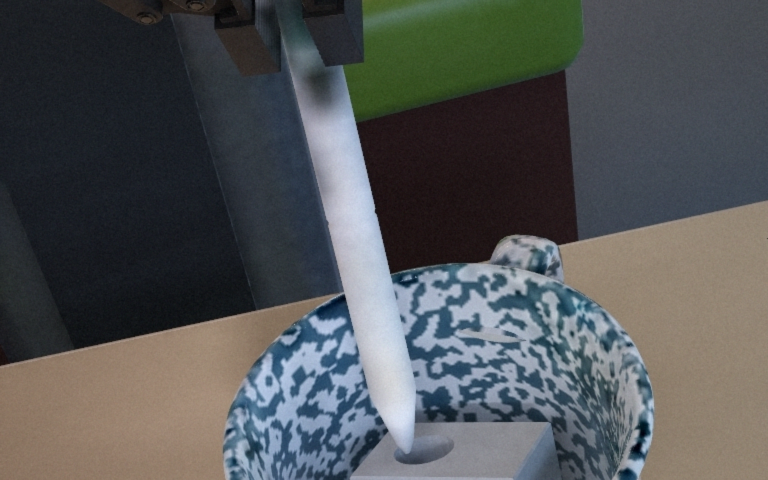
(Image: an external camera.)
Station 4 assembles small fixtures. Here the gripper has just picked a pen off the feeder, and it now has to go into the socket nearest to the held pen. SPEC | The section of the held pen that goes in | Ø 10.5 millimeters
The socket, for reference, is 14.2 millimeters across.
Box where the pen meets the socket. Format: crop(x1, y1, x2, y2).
crop(350, 250, 580, 480)
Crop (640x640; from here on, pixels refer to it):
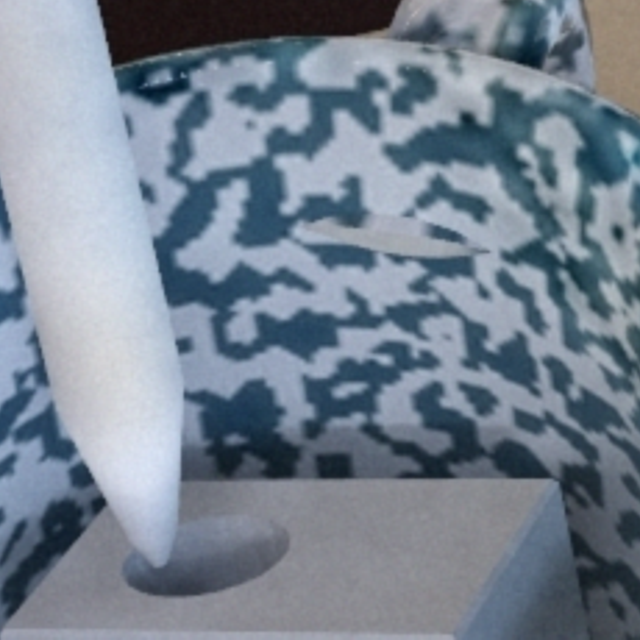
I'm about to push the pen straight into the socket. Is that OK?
No. Swing the pen's back end 6° further from the camera, pivoting on its leading end. Shift the pen 4 mm to the right and 2 mm further from the camera. Then slide it straight in.
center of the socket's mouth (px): [205, 555]
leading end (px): [159, 562]
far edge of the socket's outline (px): [197, 519]
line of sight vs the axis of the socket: 65°
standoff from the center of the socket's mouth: 1 mm
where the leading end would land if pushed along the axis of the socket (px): [162, 574]
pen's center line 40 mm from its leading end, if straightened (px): [57, 112]
